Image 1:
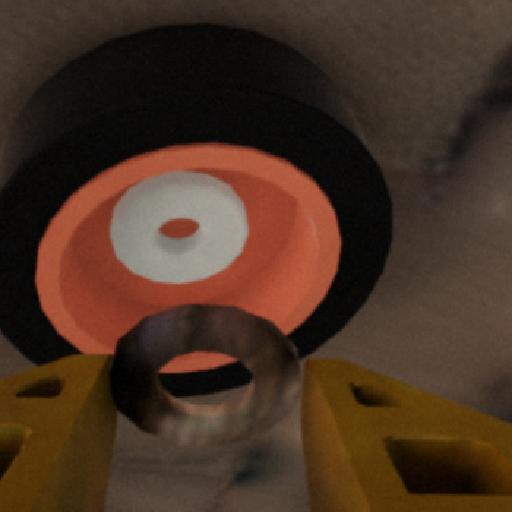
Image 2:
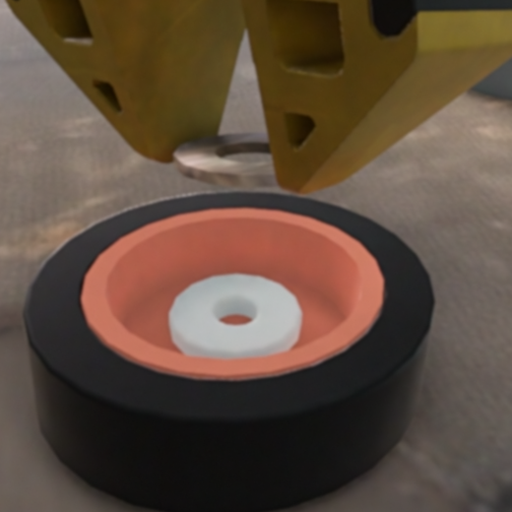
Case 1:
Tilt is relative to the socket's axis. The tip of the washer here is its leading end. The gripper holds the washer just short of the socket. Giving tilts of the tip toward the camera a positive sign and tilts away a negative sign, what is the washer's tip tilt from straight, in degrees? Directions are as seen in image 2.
+10°
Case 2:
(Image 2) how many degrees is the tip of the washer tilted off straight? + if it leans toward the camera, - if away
+10°
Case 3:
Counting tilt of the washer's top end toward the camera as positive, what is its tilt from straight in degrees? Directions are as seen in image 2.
-10°
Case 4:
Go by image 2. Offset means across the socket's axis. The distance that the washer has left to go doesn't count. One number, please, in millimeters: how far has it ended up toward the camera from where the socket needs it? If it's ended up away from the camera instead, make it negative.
-2.5 mm
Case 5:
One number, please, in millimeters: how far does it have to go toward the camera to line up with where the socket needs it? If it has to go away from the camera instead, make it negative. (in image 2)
+2.5 mm
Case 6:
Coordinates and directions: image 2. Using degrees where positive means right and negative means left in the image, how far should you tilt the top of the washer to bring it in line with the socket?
2°
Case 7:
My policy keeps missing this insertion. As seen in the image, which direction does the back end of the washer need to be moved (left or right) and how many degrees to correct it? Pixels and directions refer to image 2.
Right, 2 degrees
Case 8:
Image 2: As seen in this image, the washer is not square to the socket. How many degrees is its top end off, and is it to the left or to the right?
2 degrees, to the left
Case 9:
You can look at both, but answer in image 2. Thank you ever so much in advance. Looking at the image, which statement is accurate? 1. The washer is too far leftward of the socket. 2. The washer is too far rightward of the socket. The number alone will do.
2
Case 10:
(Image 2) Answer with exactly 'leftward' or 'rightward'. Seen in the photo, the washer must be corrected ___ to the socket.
leftward
